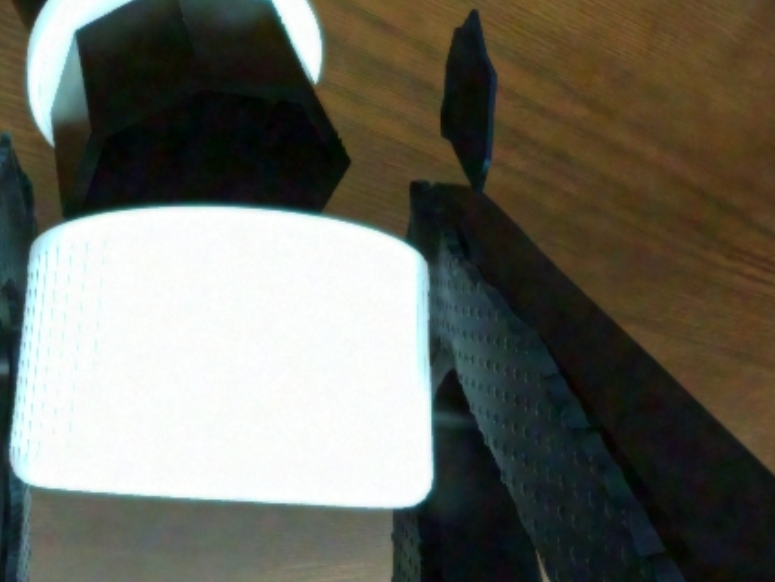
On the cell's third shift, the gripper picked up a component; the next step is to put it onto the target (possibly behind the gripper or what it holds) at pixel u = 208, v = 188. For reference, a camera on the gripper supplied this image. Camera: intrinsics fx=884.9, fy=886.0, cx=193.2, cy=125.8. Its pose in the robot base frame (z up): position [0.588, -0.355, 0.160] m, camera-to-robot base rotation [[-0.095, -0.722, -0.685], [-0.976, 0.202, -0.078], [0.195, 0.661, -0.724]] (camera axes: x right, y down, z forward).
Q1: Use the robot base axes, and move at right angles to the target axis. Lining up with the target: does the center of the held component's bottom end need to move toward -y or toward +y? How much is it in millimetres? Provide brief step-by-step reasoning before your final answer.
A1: Move to the right ≈ 0.4 mm, along [0.11, -0.99, 0.00]
Move further from the camera ≈ 0.1 mm, along [-0.99, -0.11, 0.00]
y: 0.4 × -0.99 + 0.1 × -0.11 = -0.4 mm
Final answer: 0.4 mm -y
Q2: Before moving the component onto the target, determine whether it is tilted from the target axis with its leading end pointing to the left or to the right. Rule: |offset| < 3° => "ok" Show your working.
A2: Leading end at x=226, y=267
10 mm back along its center line: x=221, y=399
If it were straight, that would be at x=258, y=378
The difference has a component of 42.7 px to the left
At about 13.84 px/mm, that's 42.7 / 13.84 = 3.1 mm
Its rear end leans asin(3.1 / 10) = 18° that way, so its leading end points to the right
Final answer: right
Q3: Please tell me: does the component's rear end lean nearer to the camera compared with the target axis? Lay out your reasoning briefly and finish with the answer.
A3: If it were straight, the component would be seen about 53° from end-on
It's seen about 75° from end-on
Its rear end leans 75 - 53 = 22° further from the camera, so its leading end points nearer to the camera
Final answer: no
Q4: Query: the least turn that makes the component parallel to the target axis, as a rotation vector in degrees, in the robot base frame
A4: [16, 23, 0]
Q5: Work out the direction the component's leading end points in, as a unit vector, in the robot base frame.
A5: [0.38, -0.27, -0.88]
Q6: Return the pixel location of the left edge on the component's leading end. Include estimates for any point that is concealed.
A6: x=37, y=262
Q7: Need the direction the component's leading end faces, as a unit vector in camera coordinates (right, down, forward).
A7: [0.05, -0.92, 0.40]
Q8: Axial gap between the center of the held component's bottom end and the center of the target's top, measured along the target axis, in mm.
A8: 8.6 mm
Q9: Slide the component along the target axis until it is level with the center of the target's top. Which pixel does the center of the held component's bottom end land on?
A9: x=204, y=189
